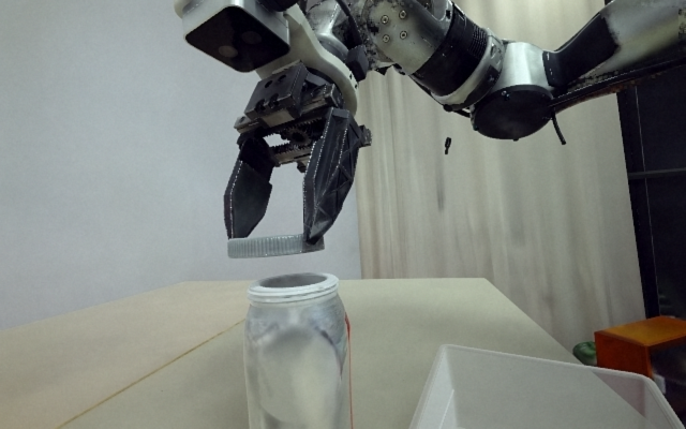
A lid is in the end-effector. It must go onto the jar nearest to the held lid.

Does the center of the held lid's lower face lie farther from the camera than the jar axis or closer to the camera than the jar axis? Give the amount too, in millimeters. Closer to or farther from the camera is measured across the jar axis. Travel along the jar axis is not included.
Can't tell exactly from this view: probably between 1.0 mm farther and 14.0 mm farther. A closer look or another angle would help.

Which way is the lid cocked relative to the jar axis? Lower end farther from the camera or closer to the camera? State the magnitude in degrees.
closer, 1°

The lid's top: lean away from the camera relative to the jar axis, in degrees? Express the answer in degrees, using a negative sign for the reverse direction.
1

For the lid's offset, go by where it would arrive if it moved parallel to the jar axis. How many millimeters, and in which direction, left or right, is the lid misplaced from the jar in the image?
7.5 mm, left

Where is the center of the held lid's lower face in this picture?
(278, 253)

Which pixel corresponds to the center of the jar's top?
(294, 279)

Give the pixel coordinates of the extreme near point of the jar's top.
(296, 288)

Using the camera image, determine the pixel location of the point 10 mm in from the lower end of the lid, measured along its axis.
(277, 234)

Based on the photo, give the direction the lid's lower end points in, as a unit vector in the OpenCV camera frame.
[0.08, 1.00, -0.06]

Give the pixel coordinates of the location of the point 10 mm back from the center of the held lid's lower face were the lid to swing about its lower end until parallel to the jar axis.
(277, 234)
